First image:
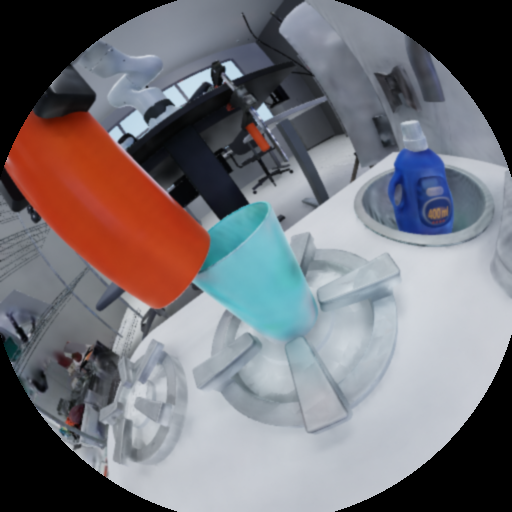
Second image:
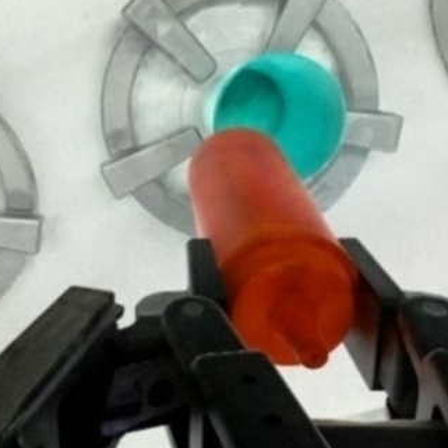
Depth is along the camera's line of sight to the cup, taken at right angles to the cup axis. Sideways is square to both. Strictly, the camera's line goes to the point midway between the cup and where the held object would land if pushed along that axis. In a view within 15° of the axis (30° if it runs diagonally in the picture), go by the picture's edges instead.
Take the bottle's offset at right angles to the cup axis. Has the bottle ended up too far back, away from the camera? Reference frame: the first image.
No

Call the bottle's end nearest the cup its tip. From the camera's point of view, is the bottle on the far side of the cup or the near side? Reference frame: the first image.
The near side

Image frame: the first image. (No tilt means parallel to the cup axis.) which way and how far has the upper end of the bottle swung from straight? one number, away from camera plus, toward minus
-6°

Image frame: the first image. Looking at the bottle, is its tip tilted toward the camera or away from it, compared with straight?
away

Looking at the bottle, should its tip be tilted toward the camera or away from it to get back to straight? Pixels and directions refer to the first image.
toward

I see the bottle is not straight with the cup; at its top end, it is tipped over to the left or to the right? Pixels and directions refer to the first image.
It is tipped to the left.

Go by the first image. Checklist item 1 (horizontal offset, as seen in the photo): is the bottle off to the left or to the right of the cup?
Left
